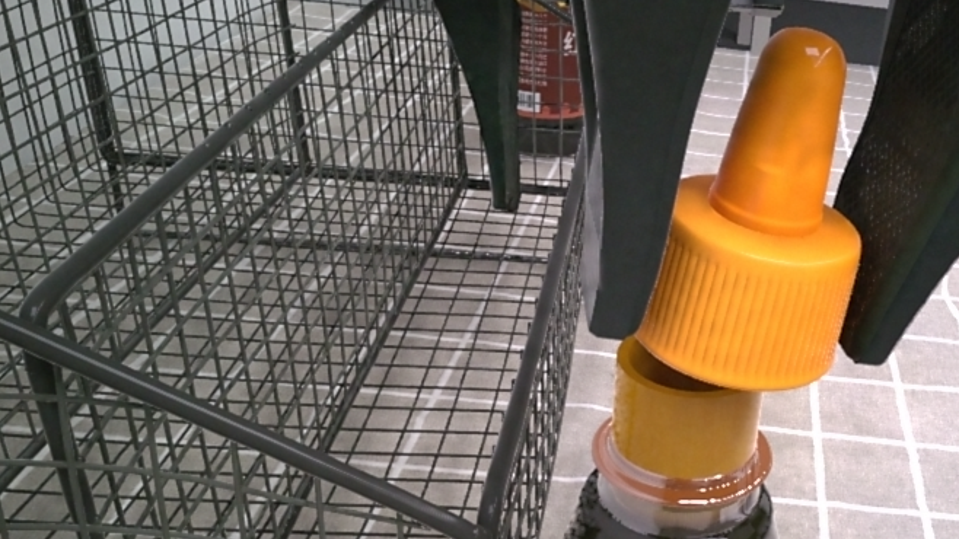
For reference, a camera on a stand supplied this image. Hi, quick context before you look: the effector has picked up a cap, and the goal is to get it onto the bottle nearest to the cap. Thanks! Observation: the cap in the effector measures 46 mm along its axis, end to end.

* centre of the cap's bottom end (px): (731, 333)
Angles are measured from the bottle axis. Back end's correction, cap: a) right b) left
b
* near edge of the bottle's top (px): (686, 397)
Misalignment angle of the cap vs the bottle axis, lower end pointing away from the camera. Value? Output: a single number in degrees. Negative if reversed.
0
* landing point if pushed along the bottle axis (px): (723, 403)
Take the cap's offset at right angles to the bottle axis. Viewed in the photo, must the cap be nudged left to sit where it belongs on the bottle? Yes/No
Yes
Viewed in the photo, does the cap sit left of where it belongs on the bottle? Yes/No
No
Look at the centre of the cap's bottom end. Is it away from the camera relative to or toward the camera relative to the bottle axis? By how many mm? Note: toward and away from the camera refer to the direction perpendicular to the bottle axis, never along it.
toward, 13.2 mm
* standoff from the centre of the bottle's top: 12.5 mm
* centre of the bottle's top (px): (692, 357)
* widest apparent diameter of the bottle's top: 150 px
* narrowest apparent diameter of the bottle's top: 75 px
